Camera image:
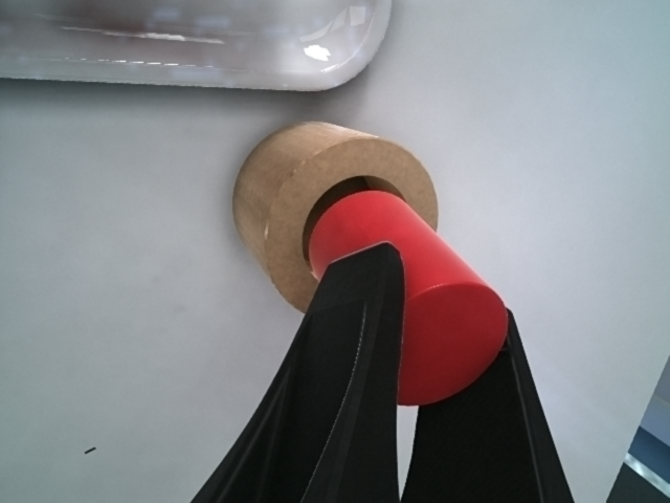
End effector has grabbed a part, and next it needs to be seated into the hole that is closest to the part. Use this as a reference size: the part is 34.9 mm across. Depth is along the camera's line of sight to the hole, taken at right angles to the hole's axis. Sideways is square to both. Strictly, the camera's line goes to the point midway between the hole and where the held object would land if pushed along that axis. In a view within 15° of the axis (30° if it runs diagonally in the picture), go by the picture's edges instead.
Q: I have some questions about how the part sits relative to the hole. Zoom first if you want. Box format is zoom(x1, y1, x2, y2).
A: zoom(270, 70, 630, 430)
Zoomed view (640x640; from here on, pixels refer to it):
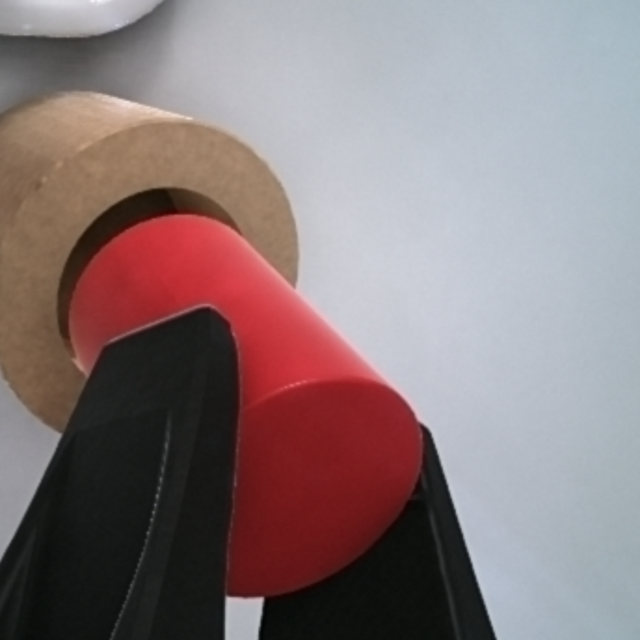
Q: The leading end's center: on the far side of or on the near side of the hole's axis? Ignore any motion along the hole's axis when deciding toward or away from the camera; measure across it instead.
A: Near side
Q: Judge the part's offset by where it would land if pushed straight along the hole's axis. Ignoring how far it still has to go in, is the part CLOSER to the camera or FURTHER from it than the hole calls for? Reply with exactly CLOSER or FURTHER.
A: CLOSER
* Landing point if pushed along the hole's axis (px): x=135, y=285
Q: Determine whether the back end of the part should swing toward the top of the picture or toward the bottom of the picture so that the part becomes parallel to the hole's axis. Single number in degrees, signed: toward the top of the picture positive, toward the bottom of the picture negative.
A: +11
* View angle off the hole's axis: 33°
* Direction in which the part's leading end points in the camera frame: [-0.28, -0.49, 0.83]
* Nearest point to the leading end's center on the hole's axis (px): x=190, y=316
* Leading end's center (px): x=166, y=308
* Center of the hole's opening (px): x=157, y=294
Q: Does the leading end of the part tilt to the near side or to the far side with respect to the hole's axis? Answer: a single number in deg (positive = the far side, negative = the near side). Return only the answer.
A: +1
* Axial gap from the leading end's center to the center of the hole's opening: 12.6 mm
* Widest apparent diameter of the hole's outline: 216 px
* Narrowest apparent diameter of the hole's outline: 180 px
